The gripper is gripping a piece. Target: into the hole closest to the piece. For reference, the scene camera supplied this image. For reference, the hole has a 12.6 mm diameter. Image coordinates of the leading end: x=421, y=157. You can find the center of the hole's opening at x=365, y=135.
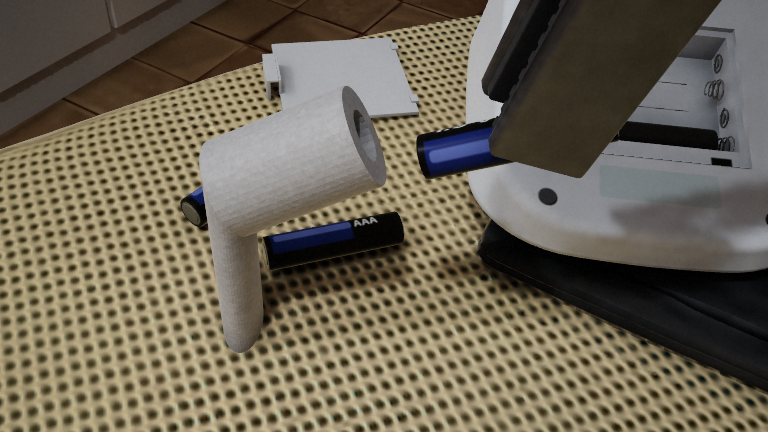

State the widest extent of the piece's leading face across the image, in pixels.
46 px
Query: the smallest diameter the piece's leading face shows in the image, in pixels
10 px
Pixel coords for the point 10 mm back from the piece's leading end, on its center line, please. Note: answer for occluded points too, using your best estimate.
x=463, y=148
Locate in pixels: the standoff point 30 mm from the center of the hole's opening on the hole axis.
x=488, y=87
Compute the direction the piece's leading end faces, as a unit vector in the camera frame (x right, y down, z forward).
[-0.94, 0.18, 0.28]
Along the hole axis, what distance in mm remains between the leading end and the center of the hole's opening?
10 mm
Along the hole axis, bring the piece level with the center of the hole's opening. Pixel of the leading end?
x=379, y=173
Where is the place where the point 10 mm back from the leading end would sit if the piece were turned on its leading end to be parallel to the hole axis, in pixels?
x=462, y=142
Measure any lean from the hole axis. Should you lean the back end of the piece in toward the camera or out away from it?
away
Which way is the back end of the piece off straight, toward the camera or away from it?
Toward the camera, by 3°.
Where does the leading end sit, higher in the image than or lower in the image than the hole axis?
Lower
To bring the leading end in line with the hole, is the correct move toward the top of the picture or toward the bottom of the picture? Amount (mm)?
Up, 9 mm
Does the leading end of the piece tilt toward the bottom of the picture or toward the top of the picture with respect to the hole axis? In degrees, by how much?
Up, 8°
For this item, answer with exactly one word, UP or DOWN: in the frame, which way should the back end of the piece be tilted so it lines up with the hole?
UP
